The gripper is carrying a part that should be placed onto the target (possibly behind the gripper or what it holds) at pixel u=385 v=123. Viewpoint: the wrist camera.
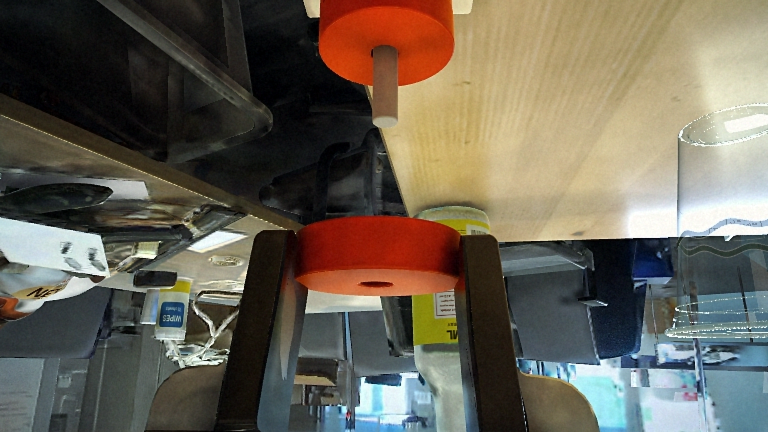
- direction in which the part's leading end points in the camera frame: [0.01, -0.96, 0.29]
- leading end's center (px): (378, 238)
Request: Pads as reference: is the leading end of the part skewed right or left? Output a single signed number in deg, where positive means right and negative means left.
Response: 0
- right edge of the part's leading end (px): (461, 239)
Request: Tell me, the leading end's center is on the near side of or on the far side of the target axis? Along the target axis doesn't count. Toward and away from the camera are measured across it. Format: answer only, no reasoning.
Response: near side
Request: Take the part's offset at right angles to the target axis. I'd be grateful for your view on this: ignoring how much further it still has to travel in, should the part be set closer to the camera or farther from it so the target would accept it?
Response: farther
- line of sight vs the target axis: 63 degrees
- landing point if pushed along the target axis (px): (379, 101)
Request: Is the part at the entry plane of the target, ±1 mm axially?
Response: no
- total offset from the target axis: 11.6 mm
